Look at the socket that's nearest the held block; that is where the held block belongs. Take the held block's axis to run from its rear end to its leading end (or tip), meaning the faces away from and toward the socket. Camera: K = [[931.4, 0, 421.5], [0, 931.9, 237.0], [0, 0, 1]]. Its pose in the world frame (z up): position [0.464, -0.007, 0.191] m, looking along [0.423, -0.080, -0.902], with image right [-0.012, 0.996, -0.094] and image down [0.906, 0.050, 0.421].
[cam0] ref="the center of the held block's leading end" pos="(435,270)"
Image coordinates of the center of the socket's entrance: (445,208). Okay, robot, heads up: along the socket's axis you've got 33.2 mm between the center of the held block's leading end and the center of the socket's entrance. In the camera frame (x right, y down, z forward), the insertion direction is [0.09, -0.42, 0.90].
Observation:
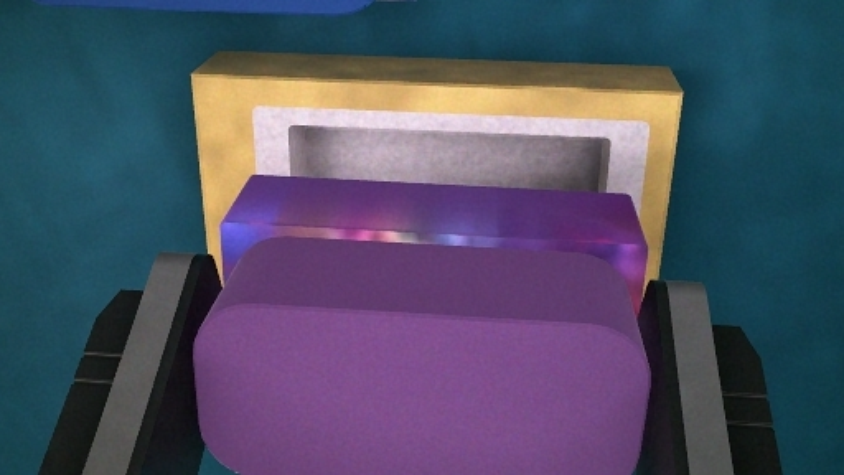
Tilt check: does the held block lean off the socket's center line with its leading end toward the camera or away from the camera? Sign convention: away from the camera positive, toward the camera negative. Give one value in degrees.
0
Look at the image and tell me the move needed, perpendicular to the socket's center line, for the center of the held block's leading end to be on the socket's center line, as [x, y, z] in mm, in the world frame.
[2.8, -0.5, 0.0]
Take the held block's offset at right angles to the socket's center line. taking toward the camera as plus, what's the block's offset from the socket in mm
+3 mm
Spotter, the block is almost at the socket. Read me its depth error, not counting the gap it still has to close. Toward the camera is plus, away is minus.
+3 mm
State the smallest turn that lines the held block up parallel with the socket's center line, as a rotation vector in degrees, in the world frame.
[1, 0, 0]
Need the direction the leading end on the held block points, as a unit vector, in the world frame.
[0.00, -0.02, -1.00]
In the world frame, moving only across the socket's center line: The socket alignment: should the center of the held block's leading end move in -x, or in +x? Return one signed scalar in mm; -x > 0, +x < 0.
-3
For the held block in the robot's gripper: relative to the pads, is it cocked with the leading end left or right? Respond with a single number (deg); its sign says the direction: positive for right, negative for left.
0
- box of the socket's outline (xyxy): [287, 124, 612, 287]
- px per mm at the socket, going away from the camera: 4.6
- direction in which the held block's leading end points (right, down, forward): [0.07, -0.42, 0.91]
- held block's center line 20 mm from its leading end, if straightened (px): (424,332)
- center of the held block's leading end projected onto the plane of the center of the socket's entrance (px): (448,195)
